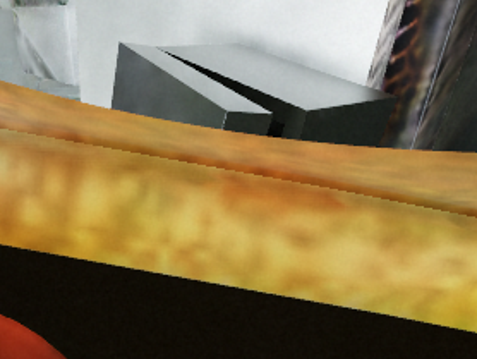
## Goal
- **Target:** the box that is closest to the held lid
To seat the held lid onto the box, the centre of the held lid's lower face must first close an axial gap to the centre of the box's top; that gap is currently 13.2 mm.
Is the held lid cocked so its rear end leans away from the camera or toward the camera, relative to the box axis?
Away
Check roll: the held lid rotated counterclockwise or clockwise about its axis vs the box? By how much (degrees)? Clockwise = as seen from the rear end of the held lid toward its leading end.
0 degrees
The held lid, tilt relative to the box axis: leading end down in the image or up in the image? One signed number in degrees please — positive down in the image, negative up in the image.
10
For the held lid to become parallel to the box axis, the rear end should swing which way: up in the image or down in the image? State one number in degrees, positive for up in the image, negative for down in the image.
-10
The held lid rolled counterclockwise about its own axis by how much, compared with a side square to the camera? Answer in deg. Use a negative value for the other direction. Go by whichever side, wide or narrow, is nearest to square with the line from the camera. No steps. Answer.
-27
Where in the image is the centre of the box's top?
[200, 179]
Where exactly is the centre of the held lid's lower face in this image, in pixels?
[177, 182]
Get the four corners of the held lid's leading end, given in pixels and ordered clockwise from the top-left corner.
[153, 46], [273, 113], [202, 328], [124, 220]
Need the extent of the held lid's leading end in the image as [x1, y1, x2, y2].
[124, 46, 273, 328]
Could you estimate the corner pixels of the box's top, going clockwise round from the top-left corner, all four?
[153, 45], [309, 110], [247, 316], [139, 219]
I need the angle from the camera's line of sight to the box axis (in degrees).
52
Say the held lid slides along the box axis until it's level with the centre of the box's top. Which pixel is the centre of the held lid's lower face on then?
[198, 178]
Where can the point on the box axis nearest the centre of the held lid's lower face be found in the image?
[178, 184]
